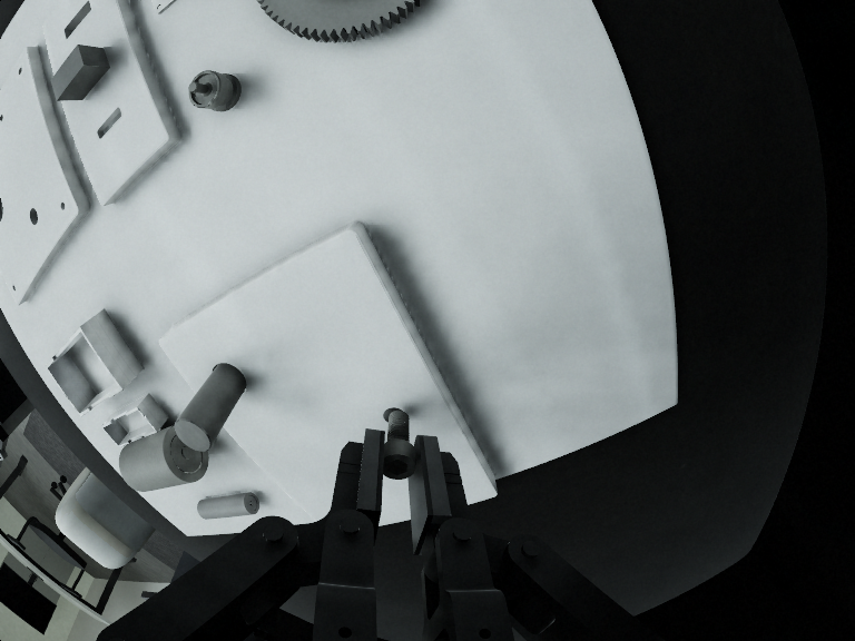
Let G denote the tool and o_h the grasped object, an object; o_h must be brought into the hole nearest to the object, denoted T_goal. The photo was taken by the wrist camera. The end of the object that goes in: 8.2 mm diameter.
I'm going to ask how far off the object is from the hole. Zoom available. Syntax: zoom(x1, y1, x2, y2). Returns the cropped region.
zoom(330, 350, 450, 470)
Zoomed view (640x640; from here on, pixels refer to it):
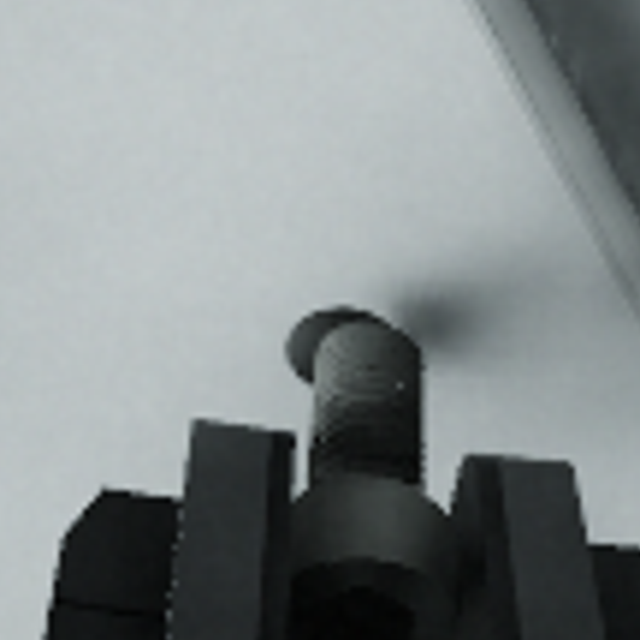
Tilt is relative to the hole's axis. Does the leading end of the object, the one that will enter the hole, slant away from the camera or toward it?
away
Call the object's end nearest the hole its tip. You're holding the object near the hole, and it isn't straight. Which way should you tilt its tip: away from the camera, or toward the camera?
toward
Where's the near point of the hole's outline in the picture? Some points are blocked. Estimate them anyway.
[348, 309]
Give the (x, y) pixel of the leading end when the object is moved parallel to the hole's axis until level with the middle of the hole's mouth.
[372, 321]
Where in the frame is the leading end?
[369, 361]
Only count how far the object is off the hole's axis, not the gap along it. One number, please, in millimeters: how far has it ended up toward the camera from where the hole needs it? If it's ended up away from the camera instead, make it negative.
+4 mm
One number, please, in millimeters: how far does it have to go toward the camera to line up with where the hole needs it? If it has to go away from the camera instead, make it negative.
-4 mm
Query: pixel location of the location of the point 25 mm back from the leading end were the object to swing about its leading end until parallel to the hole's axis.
[352, 613]
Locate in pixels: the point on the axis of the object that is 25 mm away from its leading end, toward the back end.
[362, 594]
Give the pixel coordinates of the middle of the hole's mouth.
[345, 353]
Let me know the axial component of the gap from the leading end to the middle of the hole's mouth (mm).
5 mm
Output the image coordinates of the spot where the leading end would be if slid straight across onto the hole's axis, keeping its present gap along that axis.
[341, 393]
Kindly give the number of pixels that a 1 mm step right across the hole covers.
12.9
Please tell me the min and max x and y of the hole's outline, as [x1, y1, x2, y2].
[287, 309, 402, 395]
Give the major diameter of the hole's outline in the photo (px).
115 px
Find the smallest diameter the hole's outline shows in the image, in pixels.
86 px
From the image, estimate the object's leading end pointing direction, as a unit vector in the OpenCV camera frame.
[-0.05, -0.38, 0.92]
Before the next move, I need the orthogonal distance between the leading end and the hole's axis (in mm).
4 mm
